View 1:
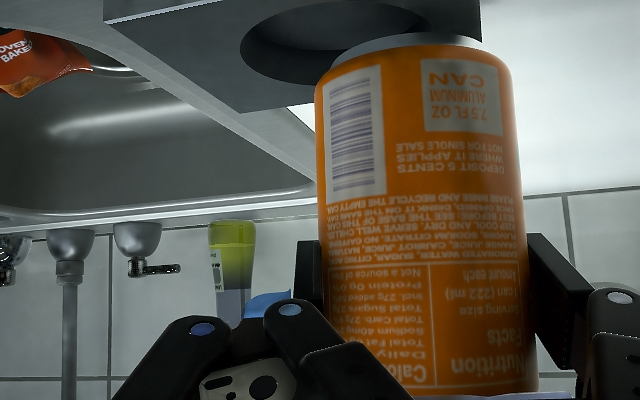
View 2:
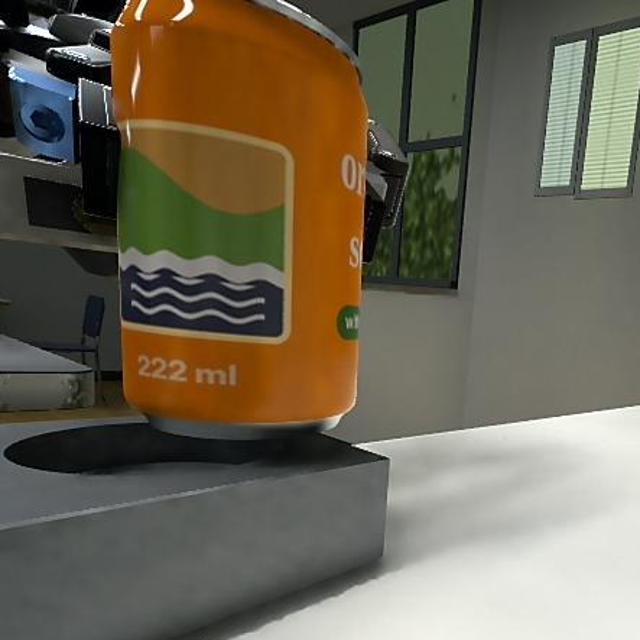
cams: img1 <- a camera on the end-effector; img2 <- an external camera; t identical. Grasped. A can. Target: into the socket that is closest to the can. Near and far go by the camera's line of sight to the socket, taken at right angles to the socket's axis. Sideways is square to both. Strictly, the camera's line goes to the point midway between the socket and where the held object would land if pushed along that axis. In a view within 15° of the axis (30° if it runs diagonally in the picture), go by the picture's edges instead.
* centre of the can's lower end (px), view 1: x=409, y=66
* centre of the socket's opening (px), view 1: x=337, y=50
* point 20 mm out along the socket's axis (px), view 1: x=341, y=113
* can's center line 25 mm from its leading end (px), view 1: x=413, y=146
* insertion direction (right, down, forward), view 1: [-0.05, -0.98, 0.17]
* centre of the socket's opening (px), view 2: x=161, y=444
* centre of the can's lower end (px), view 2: x=251, y=421
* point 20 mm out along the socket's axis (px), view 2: x=161, y=372
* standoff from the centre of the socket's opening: 6 mm
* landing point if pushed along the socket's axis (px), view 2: x=251, y=440
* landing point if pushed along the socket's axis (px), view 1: x=407, y=47

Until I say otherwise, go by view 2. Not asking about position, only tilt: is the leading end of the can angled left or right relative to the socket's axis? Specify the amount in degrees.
1° right

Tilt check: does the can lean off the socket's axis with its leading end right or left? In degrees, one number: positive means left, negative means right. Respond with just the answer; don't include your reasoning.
-1

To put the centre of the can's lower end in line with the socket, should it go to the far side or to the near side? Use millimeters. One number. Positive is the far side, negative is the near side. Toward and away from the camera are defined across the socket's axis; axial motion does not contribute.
-2

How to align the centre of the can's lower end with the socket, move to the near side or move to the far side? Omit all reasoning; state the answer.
near side

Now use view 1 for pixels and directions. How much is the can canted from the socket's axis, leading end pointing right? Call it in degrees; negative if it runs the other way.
1
